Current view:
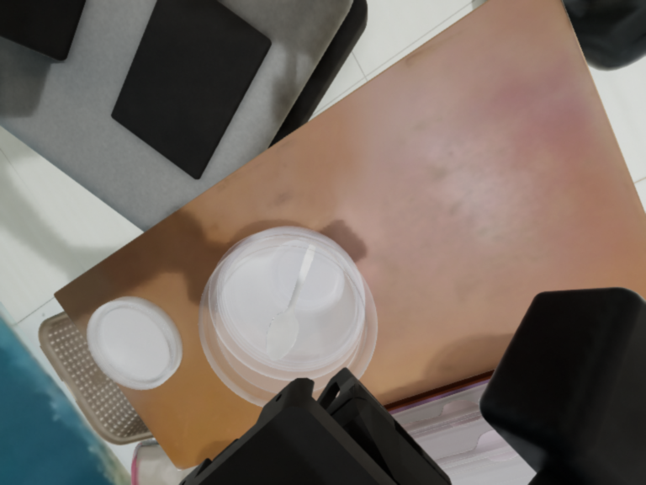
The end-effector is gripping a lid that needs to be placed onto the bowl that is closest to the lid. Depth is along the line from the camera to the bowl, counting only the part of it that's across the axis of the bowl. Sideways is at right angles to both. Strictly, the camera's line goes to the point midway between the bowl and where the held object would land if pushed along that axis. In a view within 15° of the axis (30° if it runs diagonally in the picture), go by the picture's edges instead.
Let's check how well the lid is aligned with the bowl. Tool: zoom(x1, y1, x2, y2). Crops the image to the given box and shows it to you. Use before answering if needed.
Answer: zoom(170, 160, 450, 440)
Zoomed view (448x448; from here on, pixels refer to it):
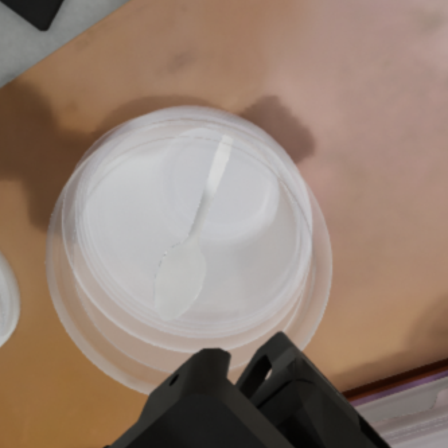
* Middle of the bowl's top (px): [180, 241]
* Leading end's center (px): [188, 259]
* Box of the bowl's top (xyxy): [60, 113, 310, 354]
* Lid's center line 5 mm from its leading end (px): [186, 263]
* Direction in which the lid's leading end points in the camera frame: [0.06, -0.08, 0.99]
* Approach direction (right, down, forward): [0.15, -0.20, 0.97]
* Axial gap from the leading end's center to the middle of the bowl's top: 9.8 mm
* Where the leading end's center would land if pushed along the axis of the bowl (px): [194, 248]
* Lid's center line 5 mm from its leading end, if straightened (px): [185, 265]
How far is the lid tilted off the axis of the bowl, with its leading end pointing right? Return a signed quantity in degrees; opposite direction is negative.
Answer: -1
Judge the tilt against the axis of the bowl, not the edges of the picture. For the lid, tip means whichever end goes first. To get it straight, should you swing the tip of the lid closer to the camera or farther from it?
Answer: closer
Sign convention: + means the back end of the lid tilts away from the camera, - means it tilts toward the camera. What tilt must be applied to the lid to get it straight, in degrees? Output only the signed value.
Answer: +9
